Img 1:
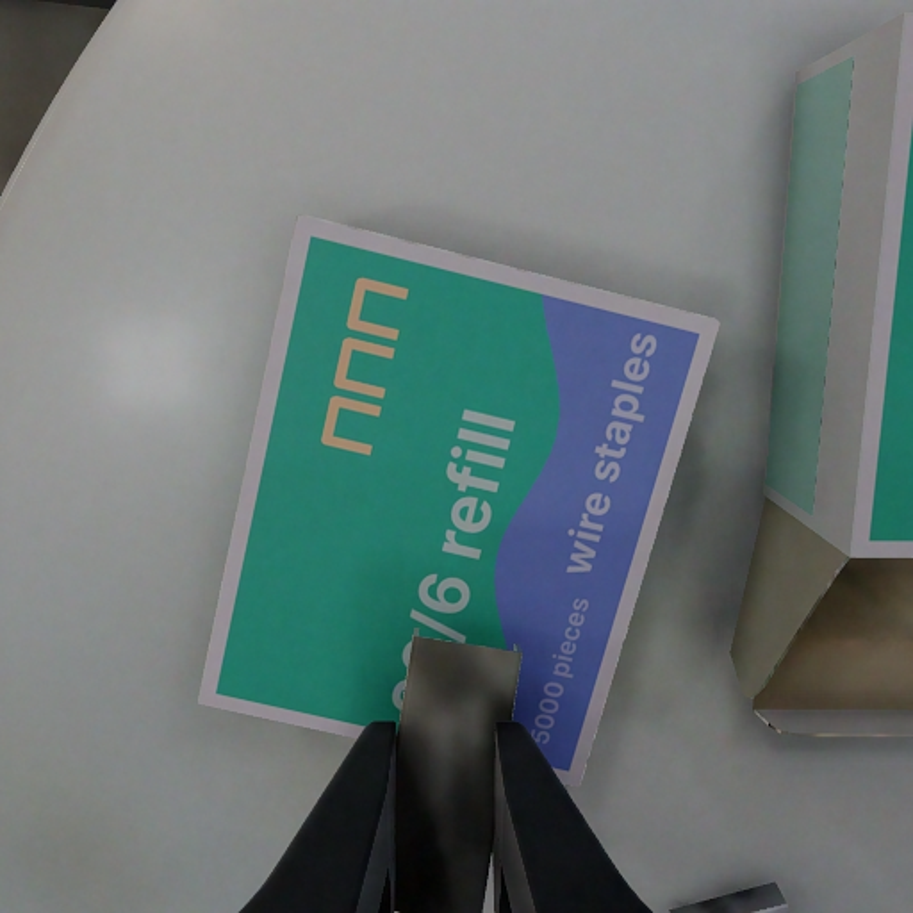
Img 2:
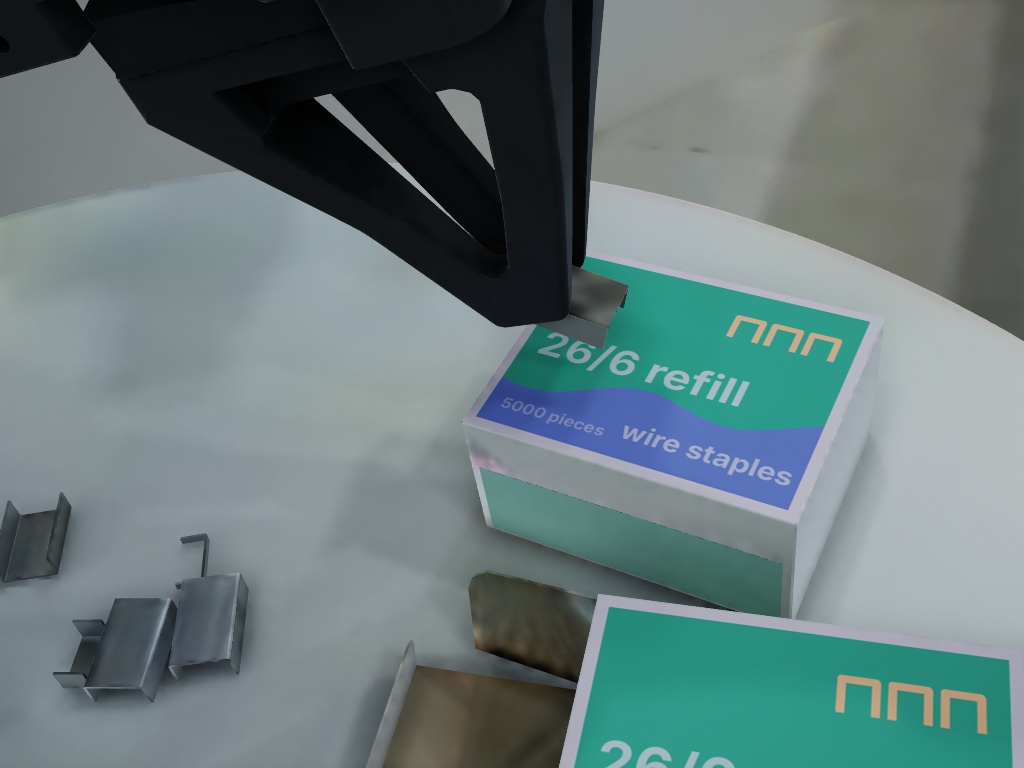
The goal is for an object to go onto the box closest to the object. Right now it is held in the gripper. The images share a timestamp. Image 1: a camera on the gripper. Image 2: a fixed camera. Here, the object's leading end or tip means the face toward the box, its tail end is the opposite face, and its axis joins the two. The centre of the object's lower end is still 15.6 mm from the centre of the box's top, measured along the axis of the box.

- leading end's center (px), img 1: [447, 763]
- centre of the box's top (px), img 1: [448, 521]
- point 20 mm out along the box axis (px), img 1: [448, 573]
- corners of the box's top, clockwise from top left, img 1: [295, 210], [724, 319], [581, 791], [194, 706]
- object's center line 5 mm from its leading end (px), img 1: [446, 776]
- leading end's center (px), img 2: [538, 300]
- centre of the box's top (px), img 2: [674, 368]
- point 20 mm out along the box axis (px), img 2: [670, 291]
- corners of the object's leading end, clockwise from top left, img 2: [478, 253], [624, 306], [602, 349], [452, 293]
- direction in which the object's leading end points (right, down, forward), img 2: [-0.11, 0.65, 0.76]
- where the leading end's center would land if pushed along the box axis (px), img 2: [548, 358]
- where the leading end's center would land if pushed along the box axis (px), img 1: [447, 700]
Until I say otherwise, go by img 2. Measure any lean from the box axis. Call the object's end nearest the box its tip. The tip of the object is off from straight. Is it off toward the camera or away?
away
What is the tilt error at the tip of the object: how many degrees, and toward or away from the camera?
3° away from the camera
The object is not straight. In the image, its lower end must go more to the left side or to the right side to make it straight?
right
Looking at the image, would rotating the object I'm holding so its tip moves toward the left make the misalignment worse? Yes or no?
Yes
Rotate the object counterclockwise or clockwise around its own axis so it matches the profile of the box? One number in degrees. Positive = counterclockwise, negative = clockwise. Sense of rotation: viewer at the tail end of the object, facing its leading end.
-5
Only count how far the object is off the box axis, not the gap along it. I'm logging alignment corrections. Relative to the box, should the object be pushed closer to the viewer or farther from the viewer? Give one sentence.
It should be pushed closer to the viewer.
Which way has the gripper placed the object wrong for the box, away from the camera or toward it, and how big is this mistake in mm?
Away from the camera, 6.4 mm.
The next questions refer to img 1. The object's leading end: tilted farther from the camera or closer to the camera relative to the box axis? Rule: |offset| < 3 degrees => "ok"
farther
